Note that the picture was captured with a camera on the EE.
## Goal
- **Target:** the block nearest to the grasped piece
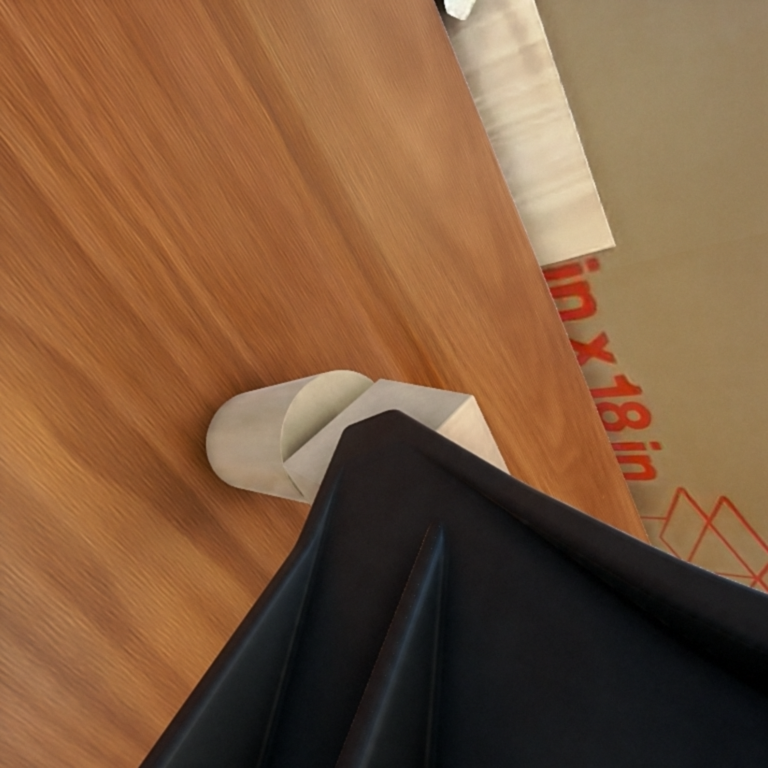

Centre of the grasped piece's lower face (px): [365, 470]
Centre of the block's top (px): [342, 439]
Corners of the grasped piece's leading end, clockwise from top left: [280, 464], [379, 376], [433, 475], [350, 562]
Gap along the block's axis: 7.5 mm
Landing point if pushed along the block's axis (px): [345, 465]
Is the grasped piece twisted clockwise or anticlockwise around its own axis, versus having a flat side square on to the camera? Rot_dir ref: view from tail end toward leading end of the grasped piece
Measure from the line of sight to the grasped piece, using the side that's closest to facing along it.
Clockwise
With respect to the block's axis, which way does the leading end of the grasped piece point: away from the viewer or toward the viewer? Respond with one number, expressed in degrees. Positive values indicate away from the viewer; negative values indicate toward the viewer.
+1
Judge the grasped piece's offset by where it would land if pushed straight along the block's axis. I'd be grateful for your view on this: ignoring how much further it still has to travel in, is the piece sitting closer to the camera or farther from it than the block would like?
farther
